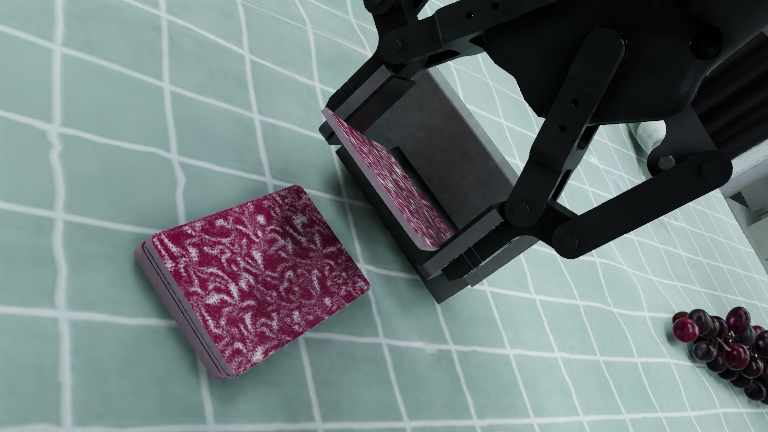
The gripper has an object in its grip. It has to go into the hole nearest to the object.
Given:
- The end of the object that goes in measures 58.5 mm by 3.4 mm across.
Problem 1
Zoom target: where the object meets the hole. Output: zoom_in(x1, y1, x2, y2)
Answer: zoom_in(300, 20, 560, 280)
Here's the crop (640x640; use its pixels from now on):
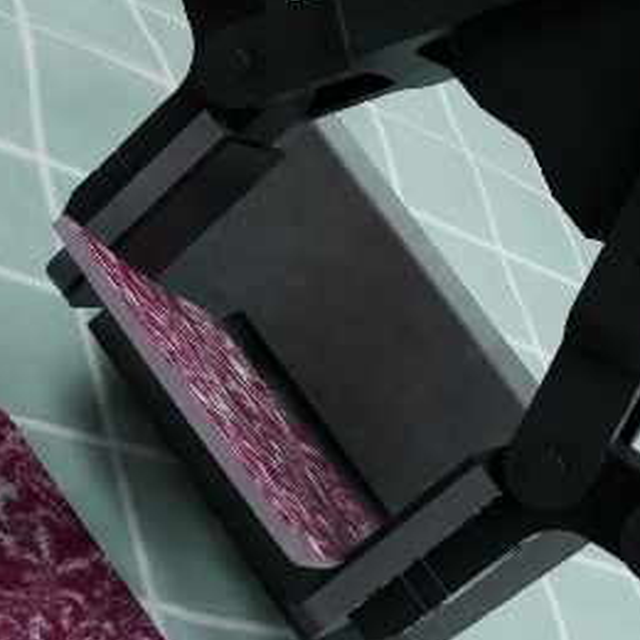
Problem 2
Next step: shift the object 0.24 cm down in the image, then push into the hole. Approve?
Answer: Not yet. Swing the object's tail end 8° down in the image and 8° away from the camera, pivoting on its leading end. Roll it 3° clockwise, as seen from its tail end. Then make that move, and push it straight in.
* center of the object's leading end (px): (299, 436)
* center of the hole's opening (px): (322, 442)
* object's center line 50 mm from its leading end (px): (236, 409)
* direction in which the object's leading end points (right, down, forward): [0.24, 0.05, 0.97]
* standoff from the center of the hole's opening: 1.22 cm
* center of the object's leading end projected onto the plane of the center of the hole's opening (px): (316, 430)
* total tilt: 11°
